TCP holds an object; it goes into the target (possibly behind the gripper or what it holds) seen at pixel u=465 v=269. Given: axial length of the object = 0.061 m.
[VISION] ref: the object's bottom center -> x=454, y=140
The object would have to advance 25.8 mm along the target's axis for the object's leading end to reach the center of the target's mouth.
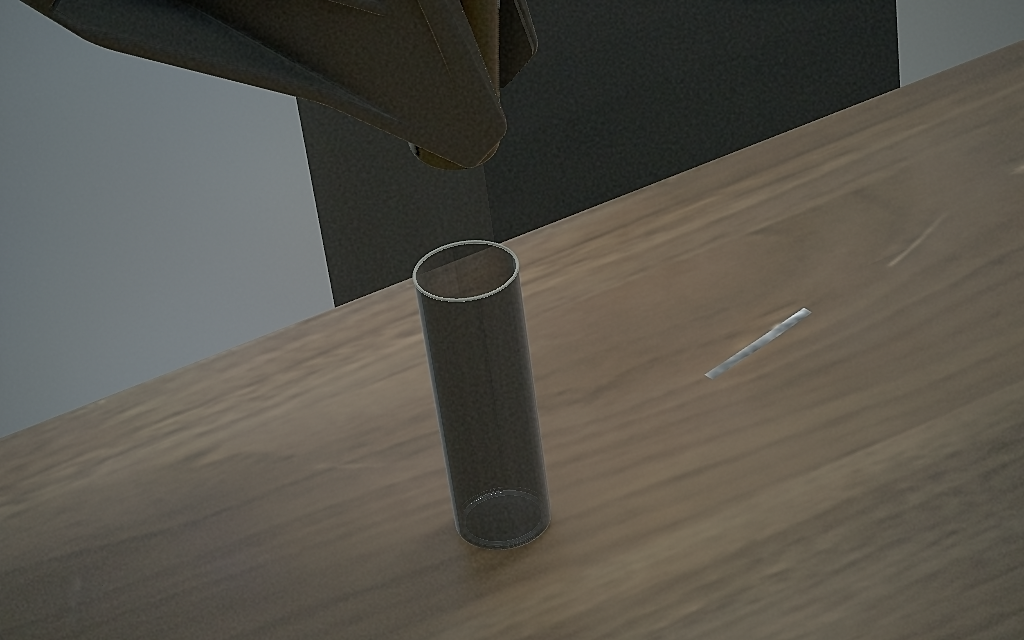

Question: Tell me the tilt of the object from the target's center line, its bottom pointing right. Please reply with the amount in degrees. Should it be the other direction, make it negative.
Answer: -5
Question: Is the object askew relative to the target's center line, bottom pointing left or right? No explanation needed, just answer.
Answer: Left
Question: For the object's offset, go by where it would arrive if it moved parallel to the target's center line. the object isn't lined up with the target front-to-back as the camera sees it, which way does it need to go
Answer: forward, toward the camera
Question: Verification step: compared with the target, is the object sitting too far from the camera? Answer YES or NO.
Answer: YES
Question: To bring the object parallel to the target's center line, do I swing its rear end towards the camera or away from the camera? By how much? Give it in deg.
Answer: Away, 13°
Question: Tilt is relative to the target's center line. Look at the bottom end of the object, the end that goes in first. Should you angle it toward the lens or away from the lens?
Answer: toward
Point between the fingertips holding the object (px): x=508, y=101
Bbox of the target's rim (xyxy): [415, 241, 515, 298]
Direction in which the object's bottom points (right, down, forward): [0.00, 0.68, 0.73]
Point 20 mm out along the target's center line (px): x=450, y=173
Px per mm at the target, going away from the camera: 3.1
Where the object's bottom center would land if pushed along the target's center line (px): x=472, y=264
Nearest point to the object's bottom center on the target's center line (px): x=446, y=145
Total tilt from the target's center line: 14°
